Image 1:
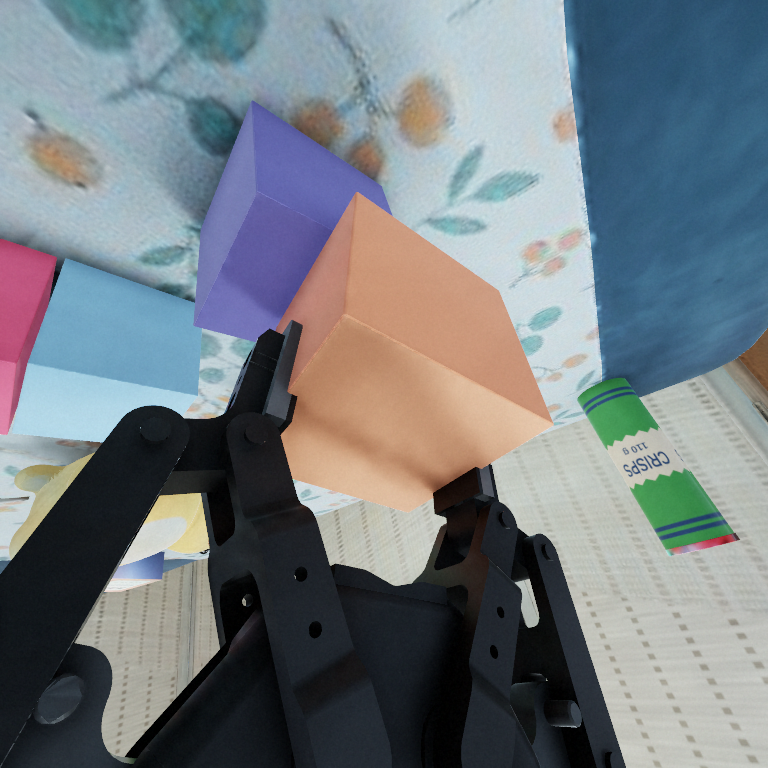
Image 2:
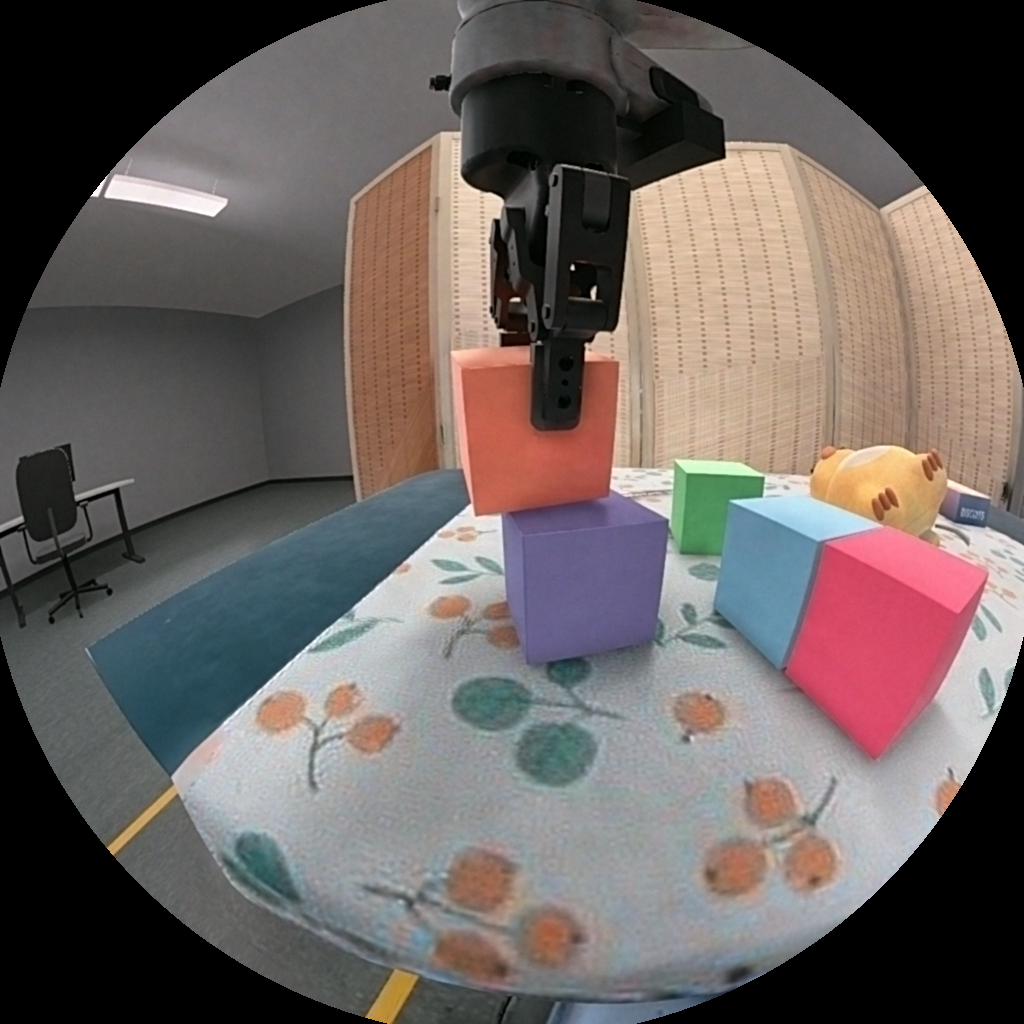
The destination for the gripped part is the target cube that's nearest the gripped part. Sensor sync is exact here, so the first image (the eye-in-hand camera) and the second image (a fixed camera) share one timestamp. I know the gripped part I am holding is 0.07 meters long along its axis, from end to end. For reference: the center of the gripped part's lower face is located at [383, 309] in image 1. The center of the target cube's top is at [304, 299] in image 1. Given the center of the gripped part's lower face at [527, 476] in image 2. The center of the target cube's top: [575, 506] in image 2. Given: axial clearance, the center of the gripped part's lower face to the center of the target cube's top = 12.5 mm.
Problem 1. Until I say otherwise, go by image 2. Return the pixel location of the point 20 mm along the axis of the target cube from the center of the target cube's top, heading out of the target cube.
[575, 468]
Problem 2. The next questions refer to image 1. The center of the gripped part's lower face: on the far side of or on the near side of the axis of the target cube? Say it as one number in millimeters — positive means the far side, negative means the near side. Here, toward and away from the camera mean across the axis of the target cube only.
2.5
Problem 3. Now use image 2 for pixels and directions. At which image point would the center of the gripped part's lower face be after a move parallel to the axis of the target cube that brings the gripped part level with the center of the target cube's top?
[528, 497]
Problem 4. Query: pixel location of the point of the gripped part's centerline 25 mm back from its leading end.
[526, 435]
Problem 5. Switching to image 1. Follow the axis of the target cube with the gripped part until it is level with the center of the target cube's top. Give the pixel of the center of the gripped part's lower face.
[377, 289]
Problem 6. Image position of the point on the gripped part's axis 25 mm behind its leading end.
[384, 347]
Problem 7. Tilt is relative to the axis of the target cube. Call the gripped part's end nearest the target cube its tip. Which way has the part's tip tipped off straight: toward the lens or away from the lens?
Away from the lens, by 12°.
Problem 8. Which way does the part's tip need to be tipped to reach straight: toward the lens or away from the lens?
Toward the lens, by 12°.
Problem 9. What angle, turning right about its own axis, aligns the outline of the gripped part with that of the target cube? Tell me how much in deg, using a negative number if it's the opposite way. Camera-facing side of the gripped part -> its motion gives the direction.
3
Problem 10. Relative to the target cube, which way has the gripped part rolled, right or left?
Left
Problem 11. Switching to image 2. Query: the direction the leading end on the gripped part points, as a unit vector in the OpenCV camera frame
[0.04, 0.85, 0.53]
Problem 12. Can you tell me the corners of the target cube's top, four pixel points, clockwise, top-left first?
[499, 496], [610, 487], [670, 519], [521, 535]
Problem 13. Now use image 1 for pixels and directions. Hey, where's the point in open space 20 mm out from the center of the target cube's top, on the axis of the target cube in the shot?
[308, 334]
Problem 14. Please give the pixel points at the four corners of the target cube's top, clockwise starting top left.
[257, 190], [415, 272], [330, 362], [192, 326]
